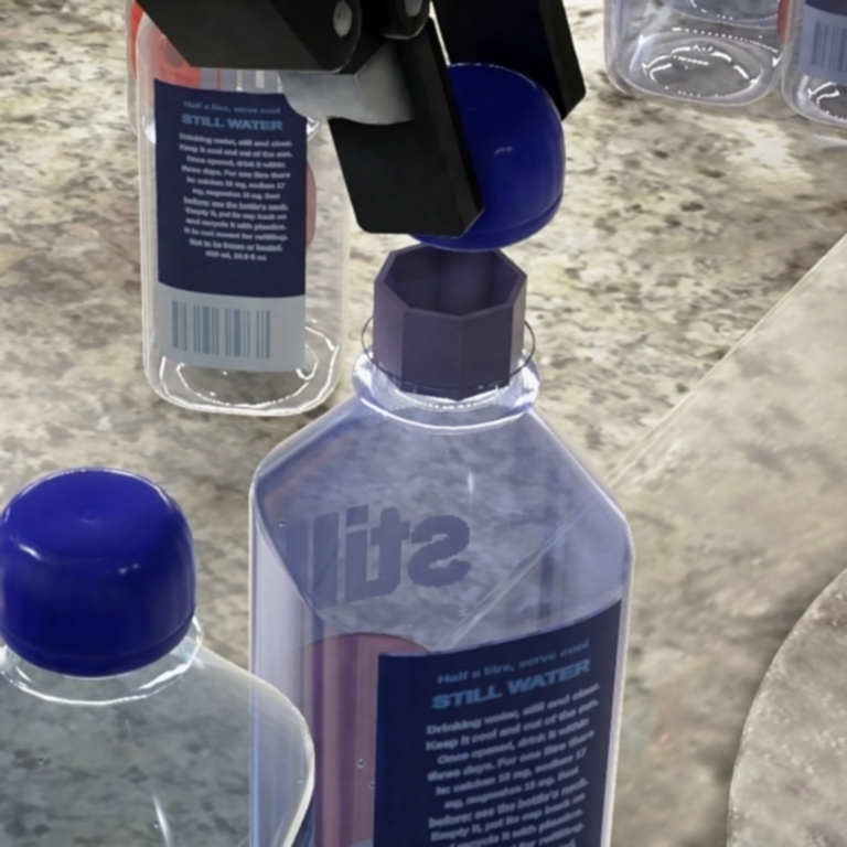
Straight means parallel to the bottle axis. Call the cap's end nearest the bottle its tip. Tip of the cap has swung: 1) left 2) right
2
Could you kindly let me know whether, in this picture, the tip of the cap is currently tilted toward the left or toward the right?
The tip is tilted toward the right.
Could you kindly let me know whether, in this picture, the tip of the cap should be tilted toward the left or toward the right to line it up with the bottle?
The tip should be tilted toward the left.
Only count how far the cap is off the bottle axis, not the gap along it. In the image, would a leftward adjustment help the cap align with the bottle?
Yes
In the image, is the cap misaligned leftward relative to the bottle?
No
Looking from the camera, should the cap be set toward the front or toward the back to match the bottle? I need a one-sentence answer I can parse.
It should be set toward the front.
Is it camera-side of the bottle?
No.
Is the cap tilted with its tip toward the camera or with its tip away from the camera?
It's tilted 5° with its tip away from the camera.
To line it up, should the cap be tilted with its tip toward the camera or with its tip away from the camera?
Tilt it 5° with its tip toward the camera.
